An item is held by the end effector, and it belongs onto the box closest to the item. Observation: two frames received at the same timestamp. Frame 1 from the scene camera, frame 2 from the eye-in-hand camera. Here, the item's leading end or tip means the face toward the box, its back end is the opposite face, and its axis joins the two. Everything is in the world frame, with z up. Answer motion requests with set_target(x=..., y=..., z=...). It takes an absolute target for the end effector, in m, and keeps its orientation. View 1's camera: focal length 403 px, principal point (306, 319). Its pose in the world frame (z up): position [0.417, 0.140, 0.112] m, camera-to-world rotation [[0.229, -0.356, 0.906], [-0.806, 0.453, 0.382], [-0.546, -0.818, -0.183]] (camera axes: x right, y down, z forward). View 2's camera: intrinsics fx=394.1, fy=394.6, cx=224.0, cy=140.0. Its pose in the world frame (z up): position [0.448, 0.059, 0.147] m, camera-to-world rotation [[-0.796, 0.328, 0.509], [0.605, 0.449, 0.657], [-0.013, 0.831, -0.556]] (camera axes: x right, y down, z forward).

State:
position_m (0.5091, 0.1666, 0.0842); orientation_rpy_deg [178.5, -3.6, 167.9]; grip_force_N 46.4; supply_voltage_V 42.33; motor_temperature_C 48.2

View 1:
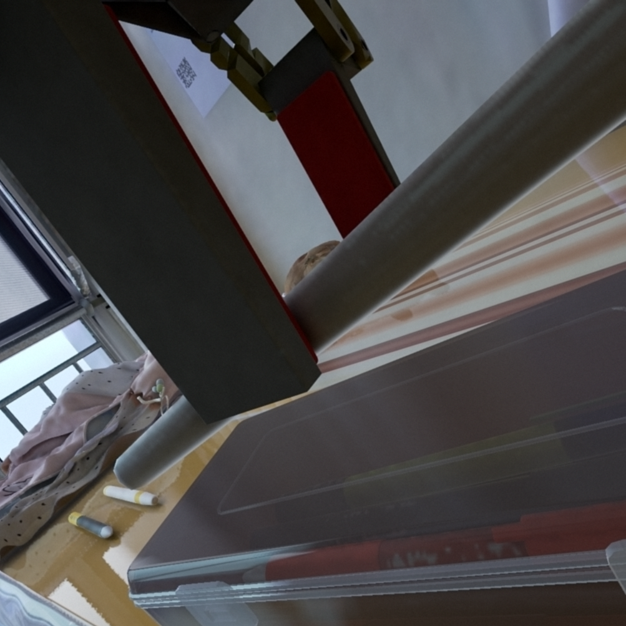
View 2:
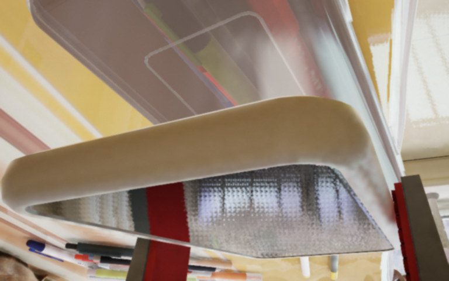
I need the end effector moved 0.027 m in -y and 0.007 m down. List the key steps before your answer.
Now at (0.5091, 0.1666, 0.0842)
Move by (0.0000, -0.0270, -0.0070)
x: 0.5091 + 0.0000 = 0.5091
y: 0.1666 - 0.0270 = 0.1396
z: 0.0842 - 0.0070 = 0.0772
Answer: set_target(x=0.5091, y=0.1396, z=0.0772)

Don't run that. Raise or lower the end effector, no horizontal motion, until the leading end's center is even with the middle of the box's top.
set_target(x=0.5091, y=0.1666, z=0.0498)

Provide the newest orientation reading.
[178.5, -3.6, 167.9]
